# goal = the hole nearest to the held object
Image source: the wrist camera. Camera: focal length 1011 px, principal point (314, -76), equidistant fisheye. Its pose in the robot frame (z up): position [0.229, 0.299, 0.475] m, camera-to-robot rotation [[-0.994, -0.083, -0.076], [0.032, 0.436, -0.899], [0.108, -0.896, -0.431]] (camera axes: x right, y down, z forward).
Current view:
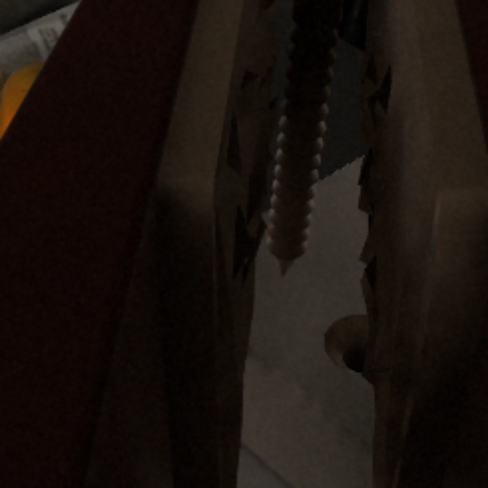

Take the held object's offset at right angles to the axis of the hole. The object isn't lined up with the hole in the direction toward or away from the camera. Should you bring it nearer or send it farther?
Nearer
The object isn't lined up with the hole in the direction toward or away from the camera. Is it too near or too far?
Too far
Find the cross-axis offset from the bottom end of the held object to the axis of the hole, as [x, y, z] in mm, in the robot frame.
[-8.0, 3.3, 0.0]
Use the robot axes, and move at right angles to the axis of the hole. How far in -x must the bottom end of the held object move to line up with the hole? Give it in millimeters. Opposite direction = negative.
8
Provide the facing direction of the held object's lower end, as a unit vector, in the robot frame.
[-0.01, -0.12, -0.99]
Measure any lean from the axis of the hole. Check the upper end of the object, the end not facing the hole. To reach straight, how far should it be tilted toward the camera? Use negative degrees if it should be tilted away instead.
-7°
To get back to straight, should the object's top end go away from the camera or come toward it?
Away
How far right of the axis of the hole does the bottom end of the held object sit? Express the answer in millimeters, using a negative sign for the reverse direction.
-8
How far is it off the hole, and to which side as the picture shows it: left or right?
8 mm to the left
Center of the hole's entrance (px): (365, 344)
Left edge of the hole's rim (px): (329, 338)
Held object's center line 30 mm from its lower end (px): (316, 16)
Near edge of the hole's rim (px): (362, 371)
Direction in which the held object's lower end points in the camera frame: [-0.10, 0.84, 0.53]
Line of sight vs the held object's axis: 38 degrees
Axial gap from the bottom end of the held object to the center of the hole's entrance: 5 mm
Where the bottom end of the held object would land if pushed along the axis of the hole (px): (277, 314)
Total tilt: 7 degrees
